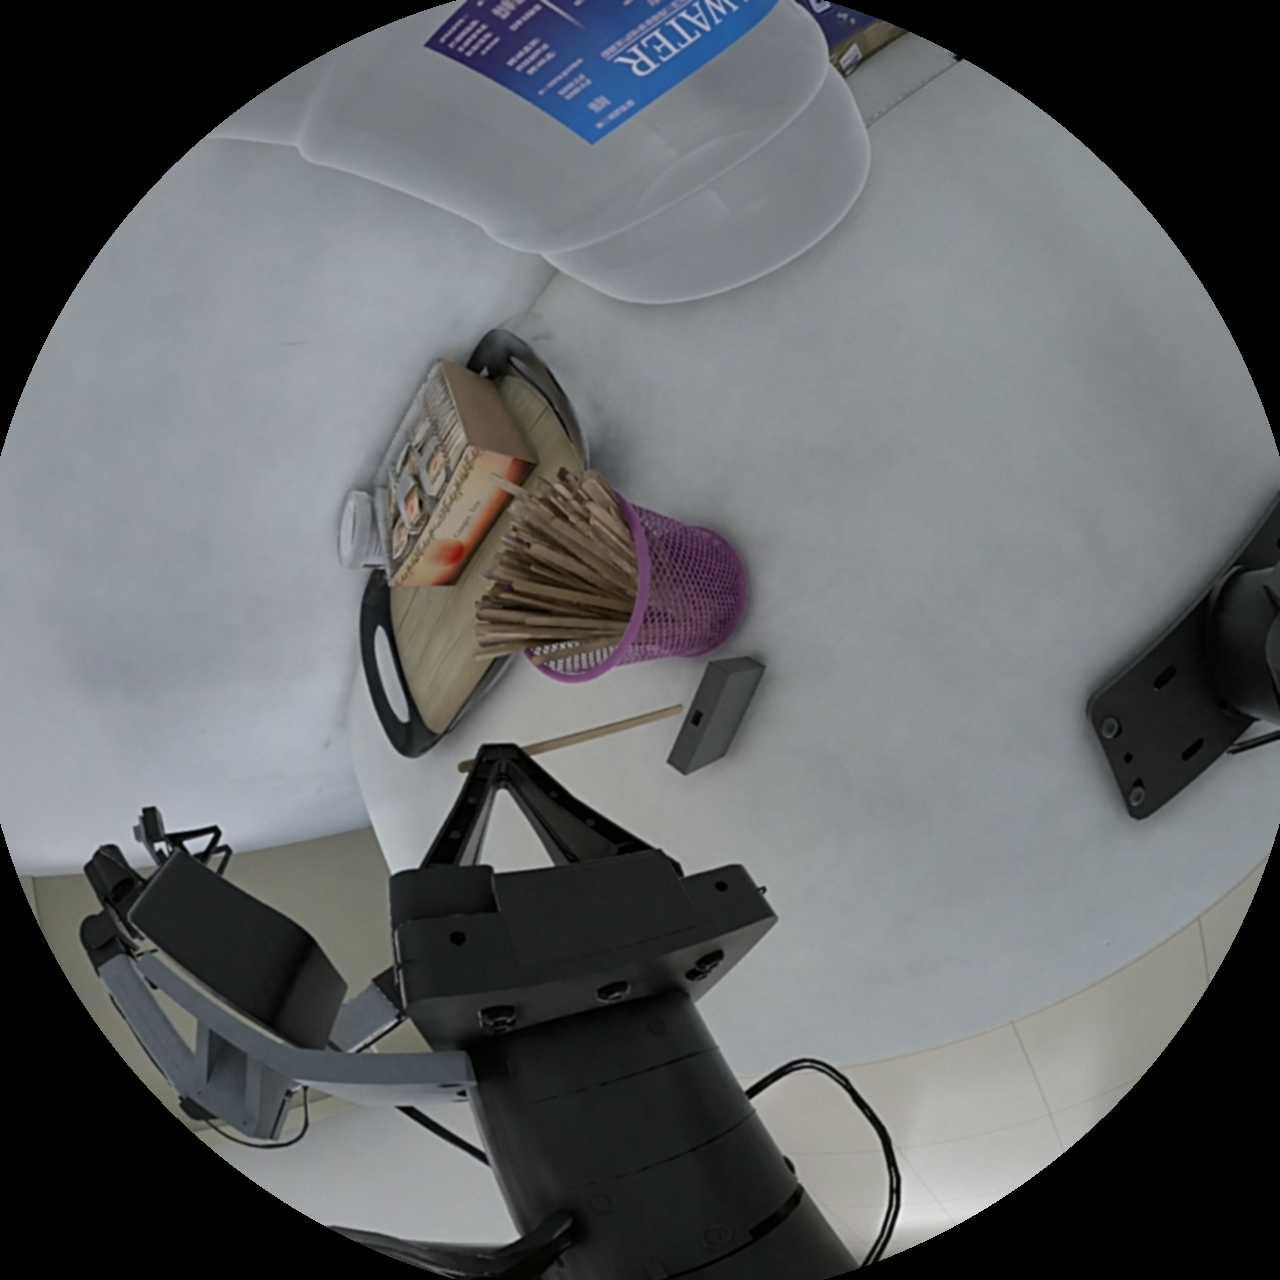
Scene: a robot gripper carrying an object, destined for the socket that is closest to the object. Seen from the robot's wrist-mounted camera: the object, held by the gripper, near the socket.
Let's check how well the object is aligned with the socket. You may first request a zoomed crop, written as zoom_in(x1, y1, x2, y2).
zoom_in(620, 660, 720, 760)
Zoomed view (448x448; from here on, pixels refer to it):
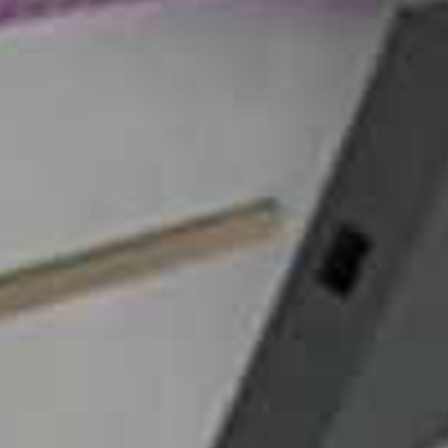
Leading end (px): [280, 215]
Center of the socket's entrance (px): [344, 260]
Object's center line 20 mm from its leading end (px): [139, 256]
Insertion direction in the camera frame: [0.63, -0.03, 0.78]
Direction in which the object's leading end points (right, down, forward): [0.76, -0.11, 0.64]
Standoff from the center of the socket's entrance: 12.3 mm
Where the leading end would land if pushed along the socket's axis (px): [341, 198]
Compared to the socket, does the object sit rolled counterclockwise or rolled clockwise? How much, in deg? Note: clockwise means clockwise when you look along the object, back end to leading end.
Can't tell exactly from this view: probably between 16.0° clockwise and 14.0° counterclockwise. A closer look or another angle would help.
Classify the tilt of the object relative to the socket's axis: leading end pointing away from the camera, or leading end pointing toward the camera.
Toward
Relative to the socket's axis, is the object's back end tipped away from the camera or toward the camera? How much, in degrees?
Away, 12.3°
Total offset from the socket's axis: 7.0 mm
